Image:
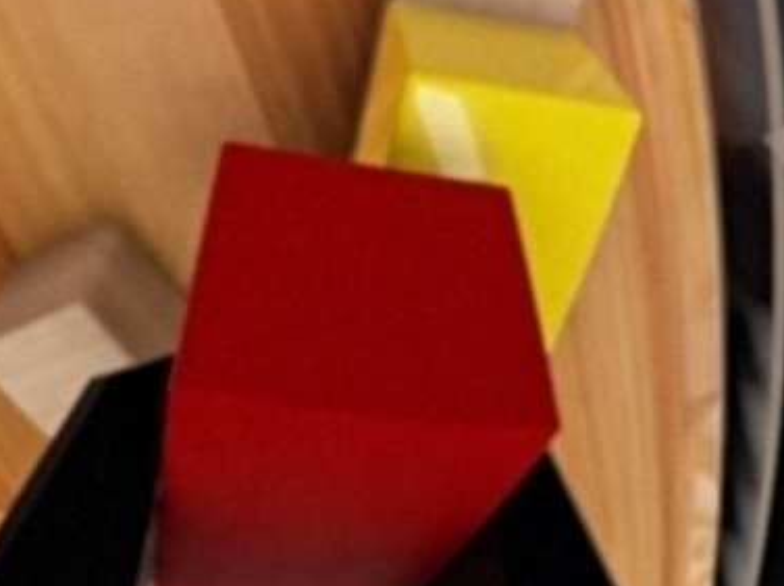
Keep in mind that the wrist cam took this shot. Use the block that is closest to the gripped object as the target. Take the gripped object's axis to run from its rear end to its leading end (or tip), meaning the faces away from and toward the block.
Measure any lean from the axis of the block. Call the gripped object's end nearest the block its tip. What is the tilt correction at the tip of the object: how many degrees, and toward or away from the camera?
11° away from the camera

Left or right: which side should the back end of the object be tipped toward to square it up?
Right

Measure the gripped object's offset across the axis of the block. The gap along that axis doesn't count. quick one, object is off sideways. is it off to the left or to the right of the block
to the left

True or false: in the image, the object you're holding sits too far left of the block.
True

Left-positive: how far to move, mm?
-19.5 mm
